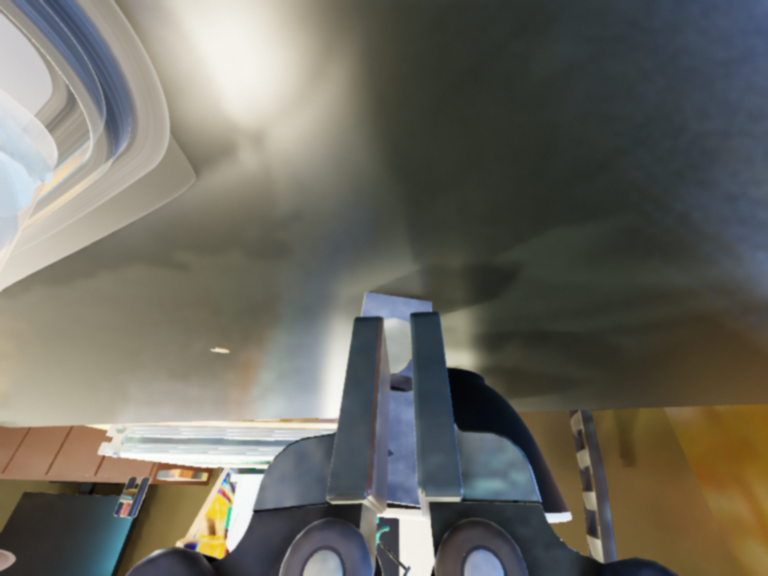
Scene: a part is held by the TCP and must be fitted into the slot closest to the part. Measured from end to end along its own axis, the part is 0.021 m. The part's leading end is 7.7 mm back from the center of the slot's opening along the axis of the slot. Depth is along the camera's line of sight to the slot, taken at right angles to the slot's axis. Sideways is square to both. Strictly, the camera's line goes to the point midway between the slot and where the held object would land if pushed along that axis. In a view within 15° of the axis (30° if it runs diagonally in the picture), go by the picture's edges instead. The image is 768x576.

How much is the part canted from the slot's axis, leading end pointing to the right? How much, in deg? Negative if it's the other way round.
9

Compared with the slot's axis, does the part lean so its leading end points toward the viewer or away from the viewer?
toward

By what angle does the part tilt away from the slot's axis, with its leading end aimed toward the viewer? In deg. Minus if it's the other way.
16

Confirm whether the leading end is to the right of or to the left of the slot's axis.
left

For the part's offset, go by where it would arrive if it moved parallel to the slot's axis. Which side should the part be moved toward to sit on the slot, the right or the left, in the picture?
right

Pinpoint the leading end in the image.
(389, 372)

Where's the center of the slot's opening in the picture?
(391, 381)

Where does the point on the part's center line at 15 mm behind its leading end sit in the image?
(393, 335)

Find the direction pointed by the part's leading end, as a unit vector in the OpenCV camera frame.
[-0.04, 0.78, 0.62]

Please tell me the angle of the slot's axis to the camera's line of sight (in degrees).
18 deg

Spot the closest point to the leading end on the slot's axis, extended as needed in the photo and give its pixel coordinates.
(395, 373)

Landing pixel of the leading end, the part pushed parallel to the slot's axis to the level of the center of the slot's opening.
(386, 380)
